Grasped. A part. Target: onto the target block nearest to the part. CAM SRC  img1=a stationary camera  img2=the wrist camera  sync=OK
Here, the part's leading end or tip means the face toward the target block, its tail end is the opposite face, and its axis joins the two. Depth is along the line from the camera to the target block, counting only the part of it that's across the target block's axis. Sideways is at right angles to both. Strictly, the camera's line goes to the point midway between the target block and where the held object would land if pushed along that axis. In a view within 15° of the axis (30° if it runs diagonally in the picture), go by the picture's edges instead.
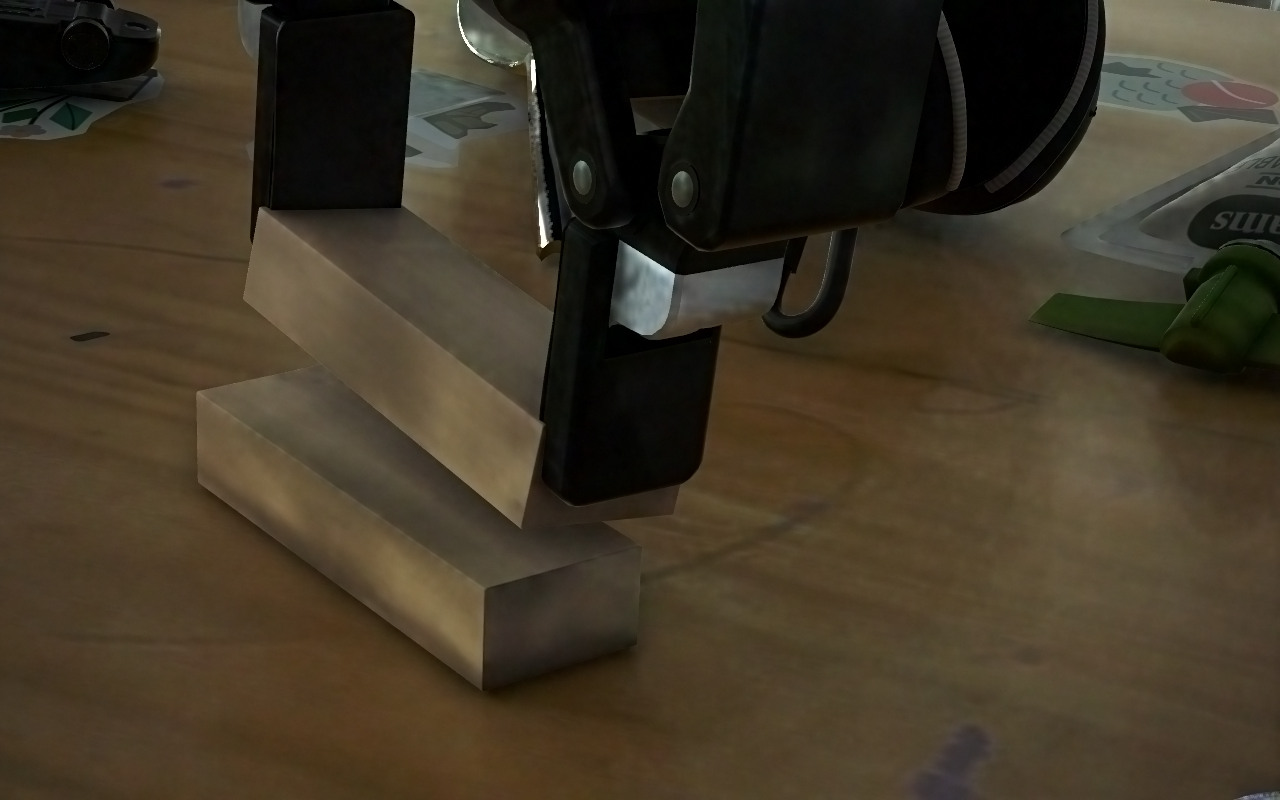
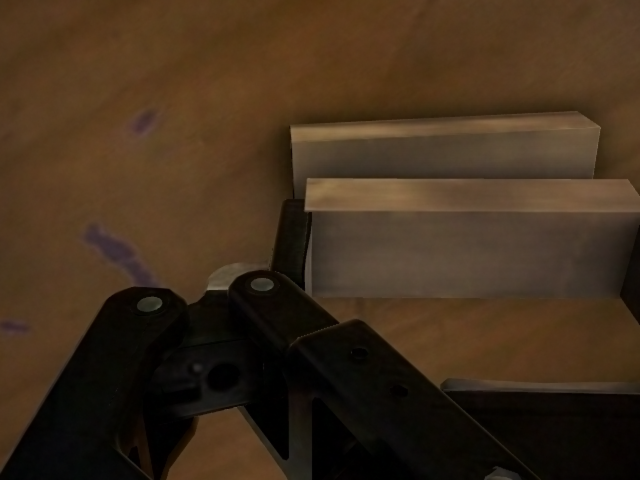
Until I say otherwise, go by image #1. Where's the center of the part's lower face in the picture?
(447, 402)

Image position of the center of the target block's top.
(407, 463)

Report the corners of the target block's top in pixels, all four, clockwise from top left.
(192, 390), (343, 358), (646, 545), (484, 590)

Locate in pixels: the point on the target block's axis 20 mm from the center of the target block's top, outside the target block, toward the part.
(409, 327)

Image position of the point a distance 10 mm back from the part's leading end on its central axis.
(460, 335)

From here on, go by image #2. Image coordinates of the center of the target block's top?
(445, 181)

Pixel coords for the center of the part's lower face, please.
(460, 222)

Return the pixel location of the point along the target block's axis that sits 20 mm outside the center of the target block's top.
(465, 214)

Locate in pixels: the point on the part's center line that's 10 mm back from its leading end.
(467, 245)

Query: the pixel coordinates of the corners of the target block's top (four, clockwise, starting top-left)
(289, 140), (602, 125), (588, 220), (294, 235)

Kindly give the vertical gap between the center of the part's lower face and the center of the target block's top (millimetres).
6.4 mm

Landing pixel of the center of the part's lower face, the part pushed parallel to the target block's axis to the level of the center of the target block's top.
(454, 211)

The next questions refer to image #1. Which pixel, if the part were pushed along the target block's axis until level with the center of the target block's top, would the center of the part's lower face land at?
(446, 444)

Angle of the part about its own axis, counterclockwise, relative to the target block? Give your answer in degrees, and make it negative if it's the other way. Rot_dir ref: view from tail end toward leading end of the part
-1

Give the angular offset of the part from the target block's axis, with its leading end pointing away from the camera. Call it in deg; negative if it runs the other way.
0

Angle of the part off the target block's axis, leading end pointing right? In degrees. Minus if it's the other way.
-10

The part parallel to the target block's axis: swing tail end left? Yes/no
Yes

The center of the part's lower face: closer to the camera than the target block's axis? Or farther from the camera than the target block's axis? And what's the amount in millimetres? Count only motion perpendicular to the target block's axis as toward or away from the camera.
Farther, 6.8 mm
